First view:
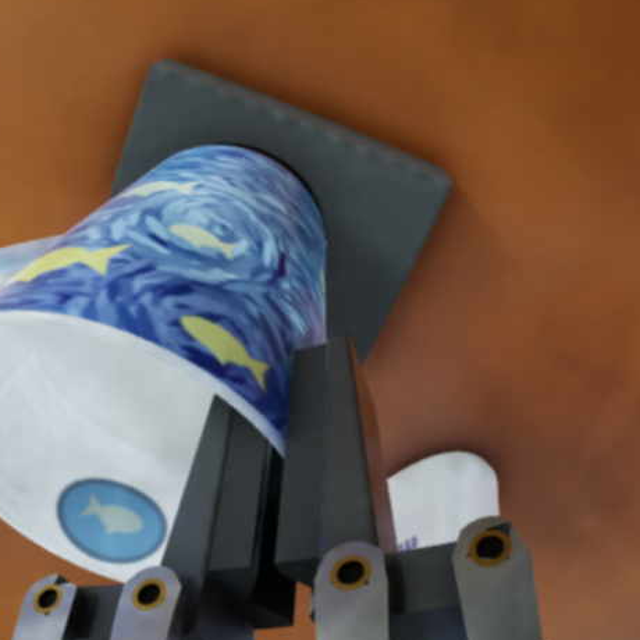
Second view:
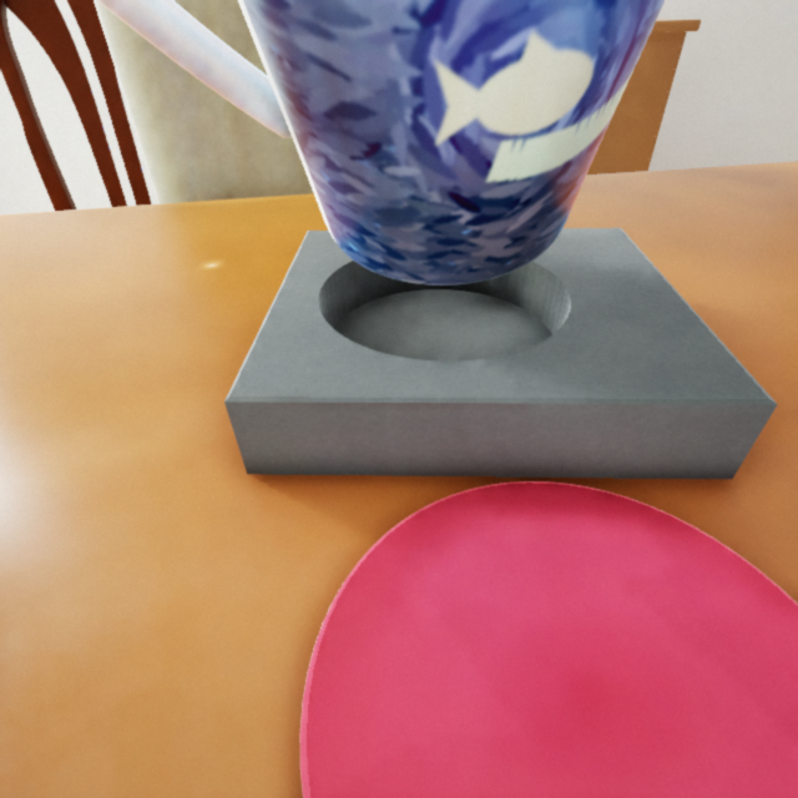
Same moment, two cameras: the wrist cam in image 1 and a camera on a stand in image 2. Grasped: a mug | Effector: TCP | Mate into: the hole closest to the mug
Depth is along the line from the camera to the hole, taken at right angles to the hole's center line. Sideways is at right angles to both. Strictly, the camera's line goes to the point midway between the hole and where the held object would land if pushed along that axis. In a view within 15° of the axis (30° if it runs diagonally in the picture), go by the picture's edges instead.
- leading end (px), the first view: [230, 229]
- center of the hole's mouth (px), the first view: [229, 237]
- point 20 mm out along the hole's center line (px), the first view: [220, 257]
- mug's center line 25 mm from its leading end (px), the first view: [209, 271]
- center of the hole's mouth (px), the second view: [442, 290]
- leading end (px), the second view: [443, 212]
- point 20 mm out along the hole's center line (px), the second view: [445, 220]
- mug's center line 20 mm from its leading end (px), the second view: [445, 139]
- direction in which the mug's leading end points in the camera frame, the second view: [0.05, 0.59, 0.80]
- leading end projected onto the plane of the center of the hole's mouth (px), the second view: [441, 275]
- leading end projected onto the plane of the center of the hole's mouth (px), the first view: [239, 212]

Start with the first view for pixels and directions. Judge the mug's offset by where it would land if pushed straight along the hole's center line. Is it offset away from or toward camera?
Toward

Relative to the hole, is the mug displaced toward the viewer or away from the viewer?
Toward the viewer

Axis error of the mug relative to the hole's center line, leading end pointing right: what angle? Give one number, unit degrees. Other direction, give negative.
0

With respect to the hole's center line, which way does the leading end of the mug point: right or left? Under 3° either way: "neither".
neither

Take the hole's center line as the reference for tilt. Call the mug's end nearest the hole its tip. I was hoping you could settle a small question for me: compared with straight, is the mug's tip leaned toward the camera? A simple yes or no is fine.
Yes

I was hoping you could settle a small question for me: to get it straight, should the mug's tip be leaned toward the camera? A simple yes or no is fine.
No

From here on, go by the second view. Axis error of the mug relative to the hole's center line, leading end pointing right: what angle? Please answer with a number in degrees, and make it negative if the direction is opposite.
1

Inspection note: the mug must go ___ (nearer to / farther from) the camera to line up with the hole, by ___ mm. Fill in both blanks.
Nearer to, 10.3 mm

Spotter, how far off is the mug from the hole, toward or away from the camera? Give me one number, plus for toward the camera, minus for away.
-10.3 mm
